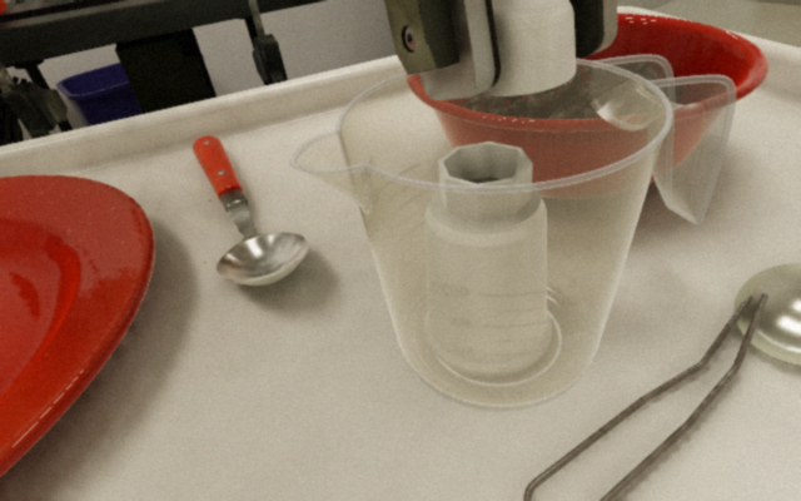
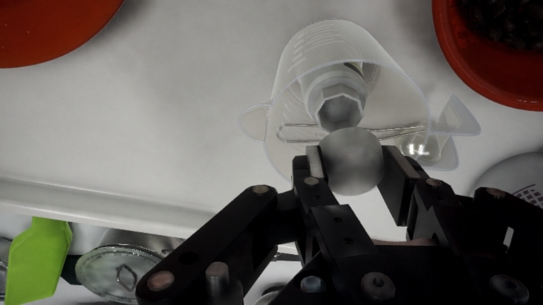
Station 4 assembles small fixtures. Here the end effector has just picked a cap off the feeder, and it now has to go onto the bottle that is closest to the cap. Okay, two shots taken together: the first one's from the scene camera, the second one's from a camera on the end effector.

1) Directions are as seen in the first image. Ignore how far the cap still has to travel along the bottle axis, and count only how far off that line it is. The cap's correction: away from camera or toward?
Away from the camera.

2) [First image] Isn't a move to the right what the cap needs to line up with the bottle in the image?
No

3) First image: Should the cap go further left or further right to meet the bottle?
left
